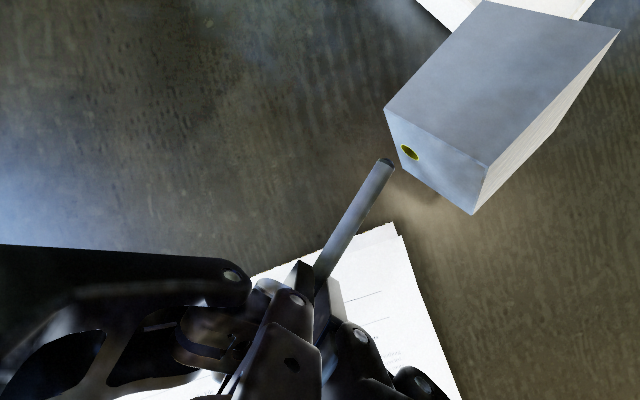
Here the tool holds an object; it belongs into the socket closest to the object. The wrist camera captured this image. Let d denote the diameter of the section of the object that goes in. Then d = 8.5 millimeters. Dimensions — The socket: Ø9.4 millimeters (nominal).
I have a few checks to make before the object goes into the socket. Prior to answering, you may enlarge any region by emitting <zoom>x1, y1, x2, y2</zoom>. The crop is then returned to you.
<zoom>320, 100, 440, 220</zoom>
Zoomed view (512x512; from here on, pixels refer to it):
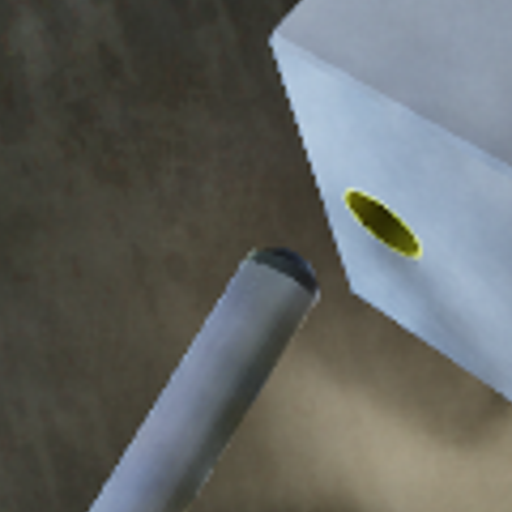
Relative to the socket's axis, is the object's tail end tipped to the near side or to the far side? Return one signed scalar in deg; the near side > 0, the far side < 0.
+5
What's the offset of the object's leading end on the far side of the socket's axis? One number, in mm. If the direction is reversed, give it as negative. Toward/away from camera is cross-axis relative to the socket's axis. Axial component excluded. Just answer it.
0
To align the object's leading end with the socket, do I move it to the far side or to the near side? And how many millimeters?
0 mm
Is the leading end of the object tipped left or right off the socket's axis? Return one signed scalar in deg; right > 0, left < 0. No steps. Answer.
-11
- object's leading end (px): (296, 254)
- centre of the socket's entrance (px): (382, 223)
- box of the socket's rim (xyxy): [346, 191, 419, 255]
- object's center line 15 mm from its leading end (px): (220, 376)
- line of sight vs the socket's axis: 73°
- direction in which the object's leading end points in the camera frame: [0.53, -0.85, 0.05]
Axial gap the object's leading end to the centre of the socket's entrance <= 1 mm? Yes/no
no
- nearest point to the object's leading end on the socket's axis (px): (328, 282)
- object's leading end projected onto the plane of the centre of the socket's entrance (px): (350, 196)
